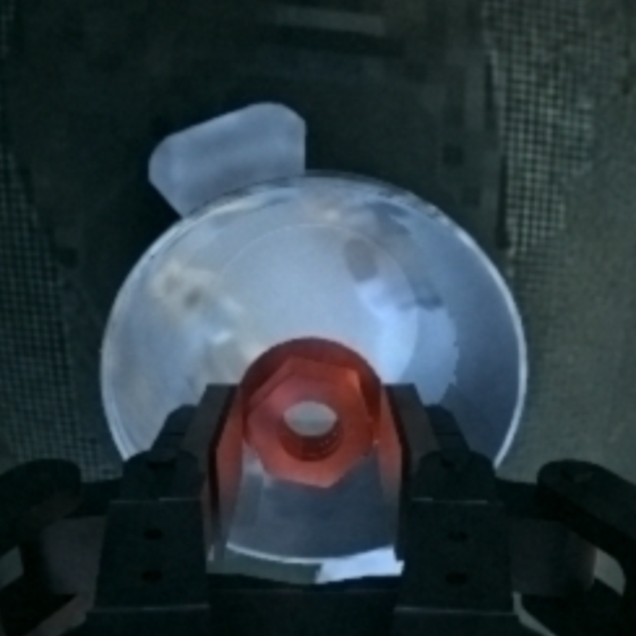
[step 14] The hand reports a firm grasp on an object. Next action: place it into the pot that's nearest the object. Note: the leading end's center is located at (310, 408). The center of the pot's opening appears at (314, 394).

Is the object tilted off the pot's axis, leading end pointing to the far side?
yes

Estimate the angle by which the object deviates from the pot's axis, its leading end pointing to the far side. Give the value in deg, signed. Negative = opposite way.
6

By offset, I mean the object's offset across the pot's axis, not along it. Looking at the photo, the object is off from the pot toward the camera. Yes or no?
Yes
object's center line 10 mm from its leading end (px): (310, 426)
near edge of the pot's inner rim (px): (308, 185)
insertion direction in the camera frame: [0.01, -0.28, 0.96]
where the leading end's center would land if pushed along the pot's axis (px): (309, 353)
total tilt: 6°
